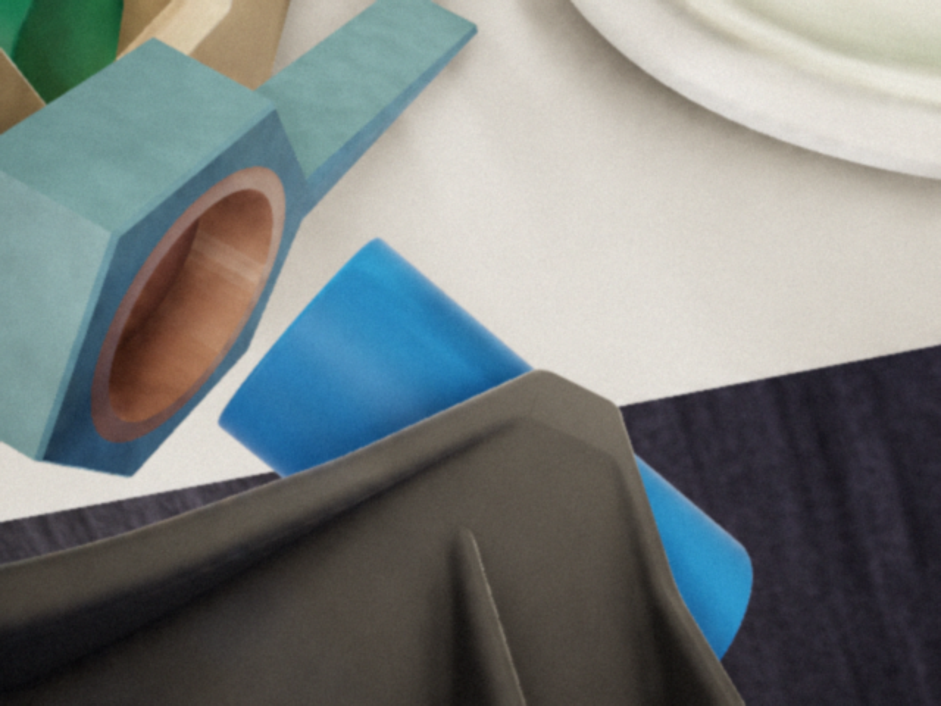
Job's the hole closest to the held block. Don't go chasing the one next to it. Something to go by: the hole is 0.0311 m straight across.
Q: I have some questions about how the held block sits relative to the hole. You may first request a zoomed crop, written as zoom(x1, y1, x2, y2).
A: zoom(0, 0, 560, 560)
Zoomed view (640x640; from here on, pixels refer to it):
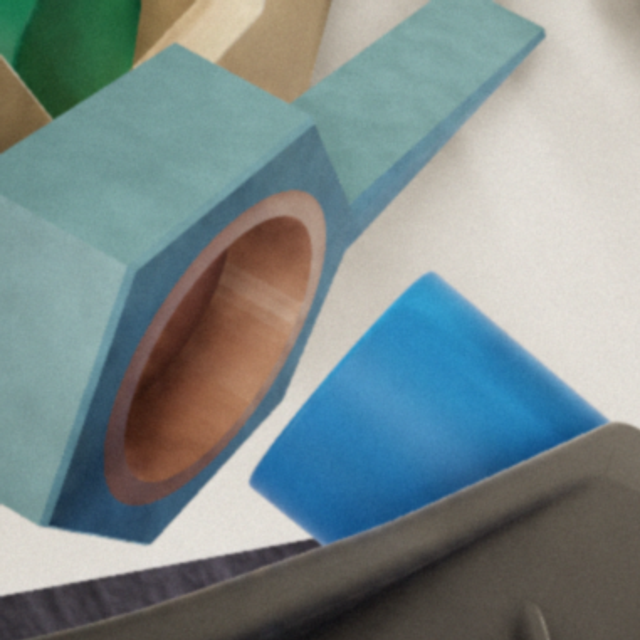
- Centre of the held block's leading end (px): (340, 375)
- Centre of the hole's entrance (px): (226, 350)
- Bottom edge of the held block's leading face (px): (247, 483)
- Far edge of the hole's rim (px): (270, 373)
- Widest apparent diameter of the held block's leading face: 283 px
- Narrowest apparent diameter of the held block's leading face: 19 px
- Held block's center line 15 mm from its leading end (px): (450, 466)
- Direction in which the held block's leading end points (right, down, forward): [-0.76, -0.64, -0.09]
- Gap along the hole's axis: 11.1 mm
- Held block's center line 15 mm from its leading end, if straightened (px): (463, 445)
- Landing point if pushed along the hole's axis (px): (251, 324)
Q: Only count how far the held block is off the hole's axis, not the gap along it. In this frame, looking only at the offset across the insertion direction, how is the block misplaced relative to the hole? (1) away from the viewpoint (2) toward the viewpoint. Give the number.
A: 1
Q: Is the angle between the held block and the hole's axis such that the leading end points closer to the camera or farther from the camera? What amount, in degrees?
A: Closer, 11.7°
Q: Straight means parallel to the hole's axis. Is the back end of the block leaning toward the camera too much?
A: No
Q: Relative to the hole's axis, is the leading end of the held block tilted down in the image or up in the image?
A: Up
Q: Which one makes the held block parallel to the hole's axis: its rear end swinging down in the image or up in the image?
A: Up
